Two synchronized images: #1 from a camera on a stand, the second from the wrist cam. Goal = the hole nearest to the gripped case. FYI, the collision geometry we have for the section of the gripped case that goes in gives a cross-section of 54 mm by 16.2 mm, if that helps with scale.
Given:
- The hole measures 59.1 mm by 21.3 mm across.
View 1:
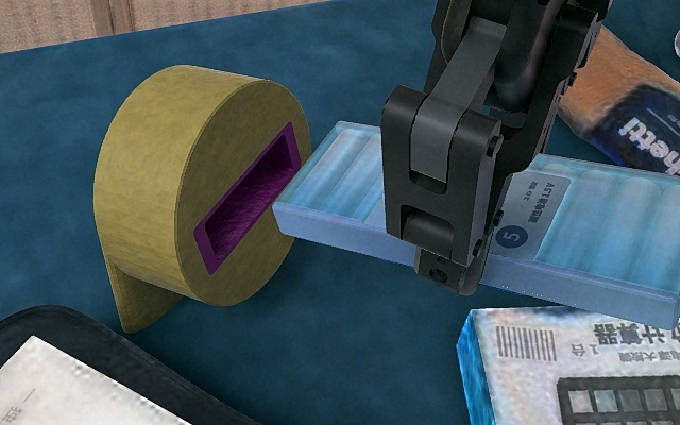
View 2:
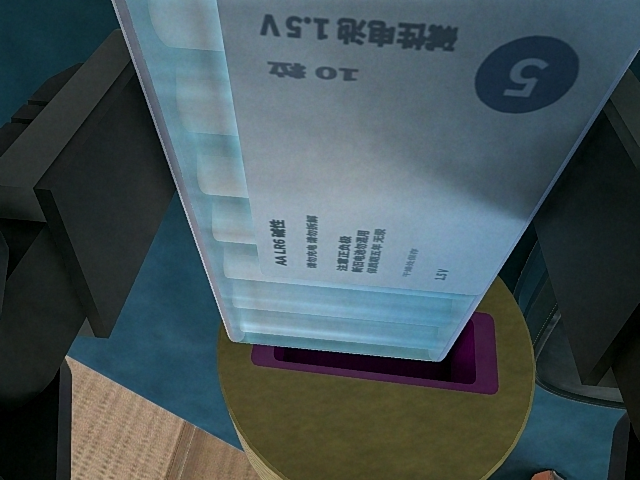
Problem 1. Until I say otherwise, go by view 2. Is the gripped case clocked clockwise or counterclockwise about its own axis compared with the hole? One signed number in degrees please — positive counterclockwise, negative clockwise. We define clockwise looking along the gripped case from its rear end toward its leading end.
1.5

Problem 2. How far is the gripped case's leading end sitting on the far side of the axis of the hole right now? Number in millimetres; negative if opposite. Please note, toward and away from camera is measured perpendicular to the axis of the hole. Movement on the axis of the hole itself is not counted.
-8.8

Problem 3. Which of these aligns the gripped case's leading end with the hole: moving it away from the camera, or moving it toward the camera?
Away

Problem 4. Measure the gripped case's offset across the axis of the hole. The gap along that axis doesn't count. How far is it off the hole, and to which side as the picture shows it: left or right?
11.0 mm to the left

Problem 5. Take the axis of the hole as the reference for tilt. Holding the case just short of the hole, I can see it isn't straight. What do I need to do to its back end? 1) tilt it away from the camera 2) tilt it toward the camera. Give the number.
1

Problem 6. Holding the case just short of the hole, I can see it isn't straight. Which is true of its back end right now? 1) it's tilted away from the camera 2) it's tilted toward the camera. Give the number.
2
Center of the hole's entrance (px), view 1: x=252, y=195
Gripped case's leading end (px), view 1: x=309, y=174
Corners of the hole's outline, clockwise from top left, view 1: x=284, y=132, x=294, y=170, x=217, y=262, x=203, y=224
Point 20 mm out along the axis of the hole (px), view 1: x=293, y=206
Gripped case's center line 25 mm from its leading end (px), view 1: x=363, y=185
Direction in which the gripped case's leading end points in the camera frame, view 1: [-0.85, -0.19, 0.49]
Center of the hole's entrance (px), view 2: x=375, y=338
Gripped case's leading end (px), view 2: x=337, y=325
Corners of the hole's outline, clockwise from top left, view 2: x=283, y=295, x=473, y=318, x=476, y=385, x=272, y=360
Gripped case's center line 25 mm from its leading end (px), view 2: x=342, y=281
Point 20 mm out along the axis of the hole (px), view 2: x=383, y=307
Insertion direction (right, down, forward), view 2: [-0.02, 0.56, 0.83]
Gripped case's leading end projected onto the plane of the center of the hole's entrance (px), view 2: x=333, y=358
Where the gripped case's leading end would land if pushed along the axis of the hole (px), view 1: x=263, y=163

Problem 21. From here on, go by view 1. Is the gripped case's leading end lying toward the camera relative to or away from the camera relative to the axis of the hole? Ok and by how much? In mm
2.2 mm away

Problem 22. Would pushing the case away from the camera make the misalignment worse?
Yes
